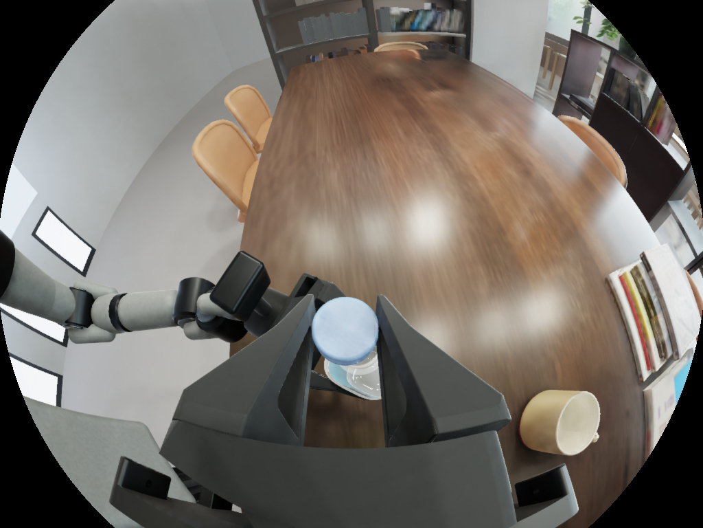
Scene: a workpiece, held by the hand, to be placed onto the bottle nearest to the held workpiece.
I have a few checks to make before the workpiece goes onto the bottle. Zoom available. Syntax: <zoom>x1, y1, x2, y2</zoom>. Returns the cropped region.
<zoom>300, 290, 420, 410</zoom>
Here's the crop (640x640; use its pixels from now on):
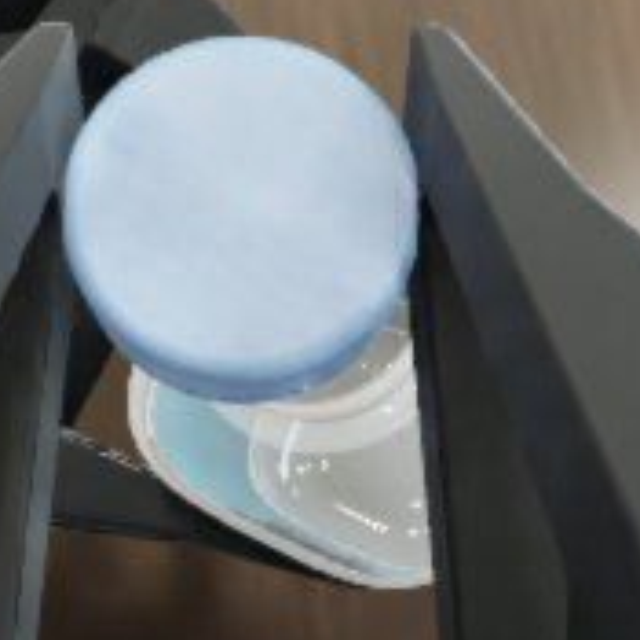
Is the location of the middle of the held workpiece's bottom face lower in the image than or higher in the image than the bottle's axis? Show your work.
Leading end at (242, 244), bottle at (301, 281)
Gap along the axis ≈ 10.4 mm
Pushed straight on, it lands at (260, 268)
Its miss has a component of 14.9 px toward the top of the picture
Scale that way ≈ 9.59 px/mm
Offset = 14.9 / 9.59 = 1.6 mm
Answer: higher
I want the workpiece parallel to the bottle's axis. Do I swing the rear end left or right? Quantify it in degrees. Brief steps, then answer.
Leading end at (242, 244)
10 mm back along its center line: (241, 216)
If it were straight, that would be at (223, 217)
The difference has a component of 18.2 px right
At about 11.35 px/mm, that's 18.2 / 11.35 = 1.6 mm
Its rear end leans asin(1.6 / 10) = 9° that way, so its leading end points left
Answer: 9° left
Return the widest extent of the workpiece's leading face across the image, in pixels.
325
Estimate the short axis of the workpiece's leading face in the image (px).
312
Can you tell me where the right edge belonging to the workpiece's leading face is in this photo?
(405, 243)
